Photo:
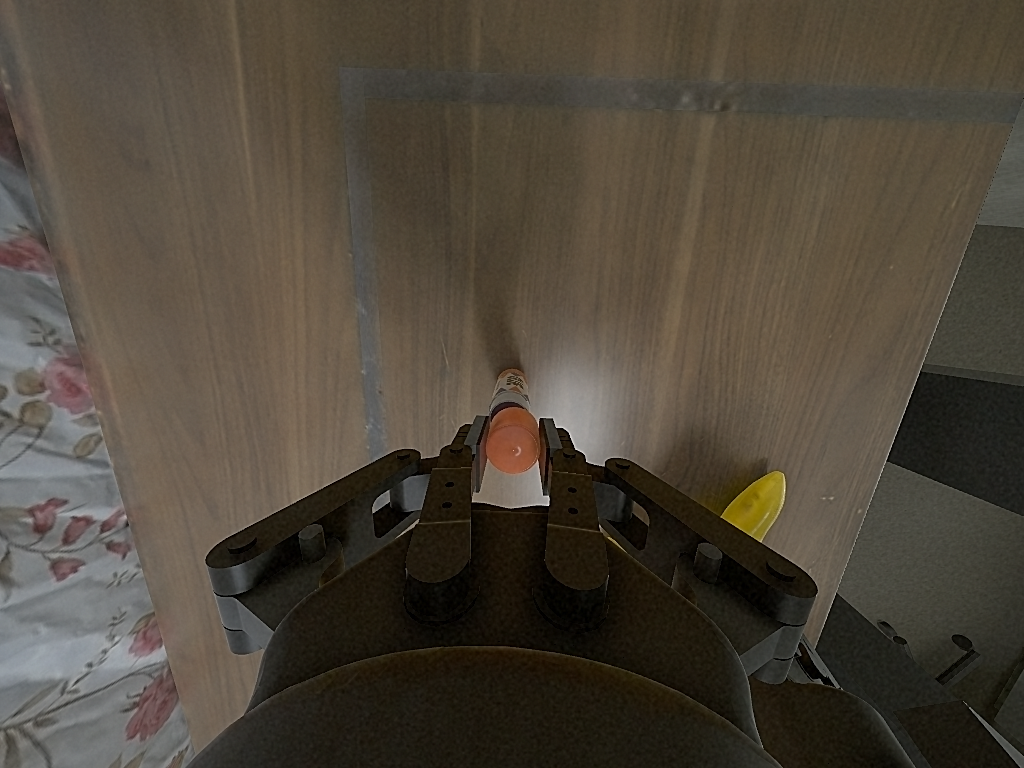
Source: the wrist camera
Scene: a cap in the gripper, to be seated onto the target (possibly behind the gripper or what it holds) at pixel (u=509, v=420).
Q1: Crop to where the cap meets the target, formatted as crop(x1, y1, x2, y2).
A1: crop(470, 370, 570, 470)
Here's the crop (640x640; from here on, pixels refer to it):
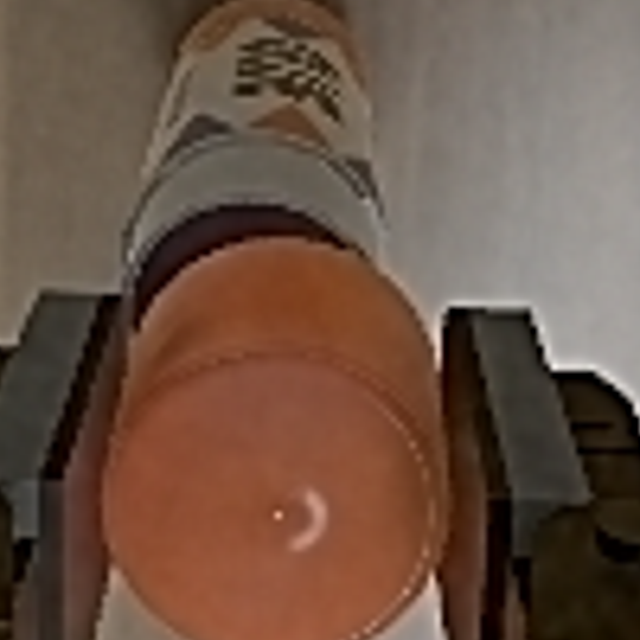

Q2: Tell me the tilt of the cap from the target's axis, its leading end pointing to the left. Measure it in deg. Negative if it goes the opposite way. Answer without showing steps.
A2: -1

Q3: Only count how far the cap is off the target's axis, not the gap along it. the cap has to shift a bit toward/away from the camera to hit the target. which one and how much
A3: toward, 2.0 mm

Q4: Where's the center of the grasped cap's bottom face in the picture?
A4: [283, 386]

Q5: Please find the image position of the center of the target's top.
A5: [250, 322]

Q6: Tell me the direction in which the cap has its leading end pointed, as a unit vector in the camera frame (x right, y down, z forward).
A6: [0.03, -0.23, 0.97]

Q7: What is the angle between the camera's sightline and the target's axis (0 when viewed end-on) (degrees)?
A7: 20°

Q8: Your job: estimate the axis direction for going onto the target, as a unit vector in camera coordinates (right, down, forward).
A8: [0.02, -0.23, 0.97]

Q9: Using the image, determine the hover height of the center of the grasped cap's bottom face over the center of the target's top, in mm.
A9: 10.2 mm

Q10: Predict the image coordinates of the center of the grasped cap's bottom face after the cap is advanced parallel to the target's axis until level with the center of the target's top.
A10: [284, 344]
